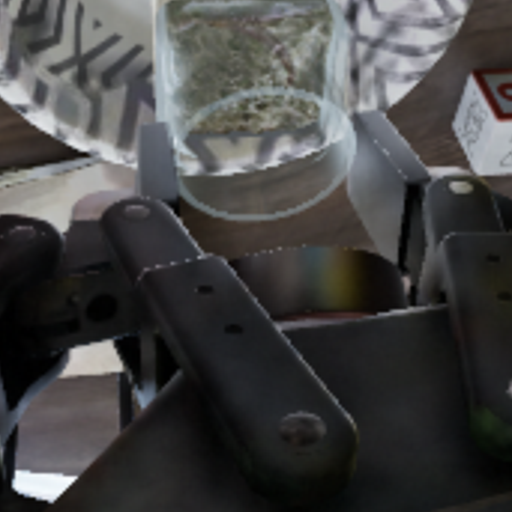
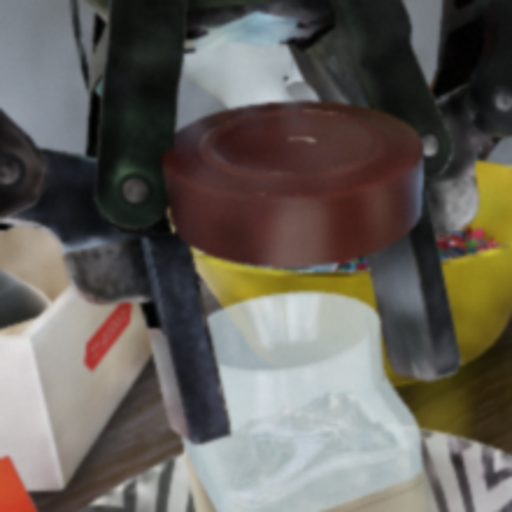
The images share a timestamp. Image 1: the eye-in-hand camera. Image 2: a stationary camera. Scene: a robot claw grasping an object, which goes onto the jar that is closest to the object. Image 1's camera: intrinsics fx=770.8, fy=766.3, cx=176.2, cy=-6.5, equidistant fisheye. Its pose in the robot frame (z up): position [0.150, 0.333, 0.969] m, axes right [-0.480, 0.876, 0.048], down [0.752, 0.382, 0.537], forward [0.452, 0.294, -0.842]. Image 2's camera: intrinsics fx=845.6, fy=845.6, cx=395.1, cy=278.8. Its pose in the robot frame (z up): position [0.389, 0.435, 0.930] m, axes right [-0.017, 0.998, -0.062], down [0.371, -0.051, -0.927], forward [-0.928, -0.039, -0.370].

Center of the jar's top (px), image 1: (263, 160)
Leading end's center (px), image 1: (286, 301)
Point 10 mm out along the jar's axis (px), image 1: (270, 196)
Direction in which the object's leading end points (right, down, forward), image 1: [-0.04, -0.67, 0.74]
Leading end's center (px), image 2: (297, 207)
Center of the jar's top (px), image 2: (284, 329)
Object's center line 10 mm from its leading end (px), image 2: (294, 154)
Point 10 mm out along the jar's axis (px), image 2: (278, 283)
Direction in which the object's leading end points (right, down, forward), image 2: [-0.01, 0.86, 0.51]
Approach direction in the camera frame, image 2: [0.06, 0.93, 0.37]
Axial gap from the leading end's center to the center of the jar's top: 28 mm
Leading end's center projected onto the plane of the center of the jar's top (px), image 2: (313, 347)
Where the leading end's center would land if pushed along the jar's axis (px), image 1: (267, 195)

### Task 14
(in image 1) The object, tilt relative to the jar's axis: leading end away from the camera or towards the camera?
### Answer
Towards

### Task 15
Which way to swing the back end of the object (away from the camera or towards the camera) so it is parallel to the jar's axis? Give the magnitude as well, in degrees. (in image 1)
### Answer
Towards, 9°

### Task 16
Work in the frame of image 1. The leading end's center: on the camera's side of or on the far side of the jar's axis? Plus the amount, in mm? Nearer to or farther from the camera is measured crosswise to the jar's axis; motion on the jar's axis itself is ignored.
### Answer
Far side, 11 mm

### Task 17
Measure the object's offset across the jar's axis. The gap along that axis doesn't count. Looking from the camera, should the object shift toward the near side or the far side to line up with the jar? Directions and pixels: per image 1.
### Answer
Near side

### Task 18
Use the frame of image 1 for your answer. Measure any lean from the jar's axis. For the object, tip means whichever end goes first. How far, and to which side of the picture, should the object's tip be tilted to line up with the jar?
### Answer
3° to the left

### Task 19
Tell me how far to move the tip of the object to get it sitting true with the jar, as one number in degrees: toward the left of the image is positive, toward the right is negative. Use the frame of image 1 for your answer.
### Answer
3°

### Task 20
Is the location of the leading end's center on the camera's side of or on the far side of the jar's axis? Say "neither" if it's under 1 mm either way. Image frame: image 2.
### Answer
Camera's side
